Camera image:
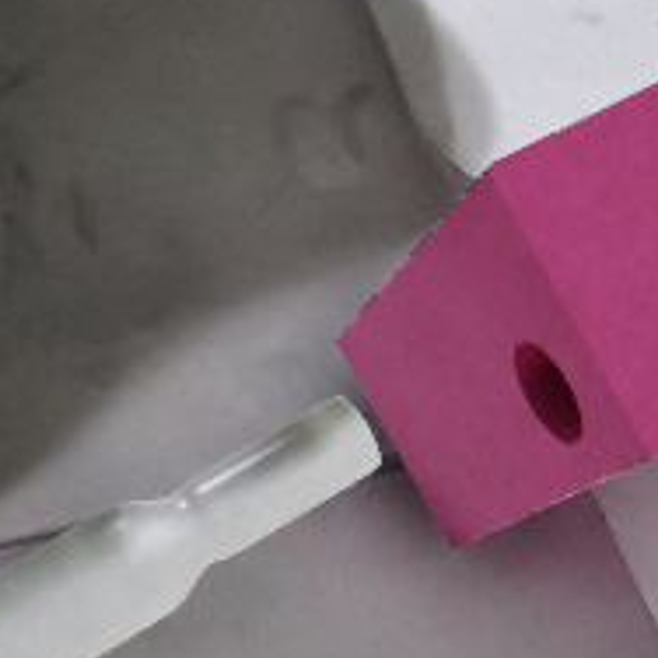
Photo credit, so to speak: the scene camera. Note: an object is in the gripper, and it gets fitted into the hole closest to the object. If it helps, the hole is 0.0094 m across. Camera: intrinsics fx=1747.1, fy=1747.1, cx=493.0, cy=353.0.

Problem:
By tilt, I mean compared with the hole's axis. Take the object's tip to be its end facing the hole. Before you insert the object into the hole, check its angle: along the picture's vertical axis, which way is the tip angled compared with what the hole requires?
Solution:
Up
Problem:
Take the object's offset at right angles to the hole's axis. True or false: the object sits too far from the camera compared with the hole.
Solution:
False
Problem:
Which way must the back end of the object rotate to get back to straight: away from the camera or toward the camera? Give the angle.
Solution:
Toward the camera, 3°
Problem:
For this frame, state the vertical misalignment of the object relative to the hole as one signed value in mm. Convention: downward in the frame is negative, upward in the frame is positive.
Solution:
+4.4 mm
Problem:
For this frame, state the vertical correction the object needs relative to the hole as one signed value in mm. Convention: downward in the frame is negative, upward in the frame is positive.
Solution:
-4.4 mm
